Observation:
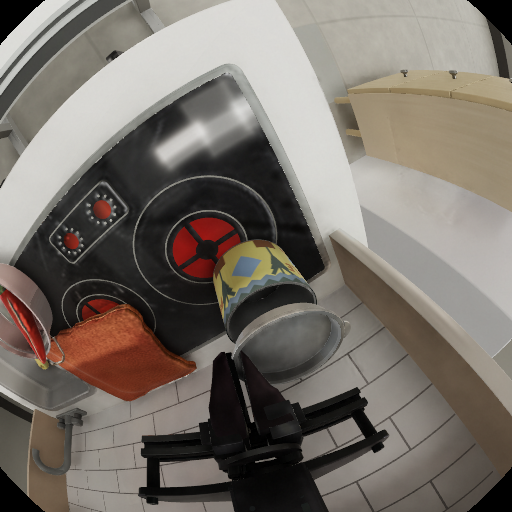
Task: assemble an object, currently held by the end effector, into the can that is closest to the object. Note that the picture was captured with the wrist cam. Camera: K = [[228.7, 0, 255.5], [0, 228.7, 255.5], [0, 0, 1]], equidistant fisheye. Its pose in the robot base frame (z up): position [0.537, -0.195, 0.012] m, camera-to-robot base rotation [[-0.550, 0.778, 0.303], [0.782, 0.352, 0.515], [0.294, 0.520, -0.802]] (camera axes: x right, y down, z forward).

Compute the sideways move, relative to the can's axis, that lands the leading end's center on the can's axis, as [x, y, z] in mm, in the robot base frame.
[4.3, 5.2, 0.0]
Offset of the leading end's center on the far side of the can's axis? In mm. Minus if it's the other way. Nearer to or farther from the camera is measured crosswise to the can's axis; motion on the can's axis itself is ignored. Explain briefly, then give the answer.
Leading end at (285, 341), can at (273, 319)
Gap along the axis ≈ 23.1 mm
Pushed straight in, it lands at (271, 313)
Its miss has a component of 6.4 px towards the camera
Scale that way ≈ 0.95 px/mm
Offset = 6.4 / 0.95 = 6.7 mm
=> -6.7
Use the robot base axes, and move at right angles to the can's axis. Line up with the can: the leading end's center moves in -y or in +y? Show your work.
Move right ≈ -0.5 mm, along [-0.82, 0.58, 0.00]
Move away from the camera ≈ 6.7 mm, along [0.58, 0.82, 0.00]
y: -0.5 × 0.58 + 6.7 × 0.82 = 5.2 mm
=> +y
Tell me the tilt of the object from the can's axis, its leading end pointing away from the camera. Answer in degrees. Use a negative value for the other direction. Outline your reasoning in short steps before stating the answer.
If it were straight, the object would be seen about 59° from end-on
It's seen about 55° from end-on
Its back end leans 59 - 55 = 4° towards the camera, so its leading end points away from the camera
=> 4
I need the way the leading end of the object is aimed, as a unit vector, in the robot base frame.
[0.02, 0.09, -1.00]
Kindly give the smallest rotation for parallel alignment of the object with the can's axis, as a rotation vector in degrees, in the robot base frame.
[-5, 1, 0]
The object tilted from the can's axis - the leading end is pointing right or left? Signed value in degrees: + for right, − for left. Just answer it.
2
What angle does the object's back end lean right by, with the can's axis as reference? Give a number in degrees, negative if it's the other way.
-2
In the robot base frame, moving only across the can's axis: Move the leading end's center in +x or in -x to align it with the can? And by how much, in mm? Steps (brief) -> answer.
Move right ≈ -0.5 mm, along [-0.82, 0.58, 0.00]
Move away from the camera ≈ 6.7 mm, along [0.58, 0.82, 0.00]
x: -0.5 × -0.82 + 6.7 × 0.58 = 4.3 mm
=> +x, 4.3 mm
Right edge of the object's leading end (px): (331, 319)
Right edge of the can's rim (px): (313, 299)
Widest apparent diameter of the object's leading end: 103 px
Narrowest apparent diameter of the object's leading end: 60 px
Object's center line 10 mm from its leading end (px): (291, 355)
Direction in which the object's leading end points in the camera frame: [-0.24, -0.47, 0.85]
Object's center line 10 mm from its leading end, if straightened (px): (292, 355)
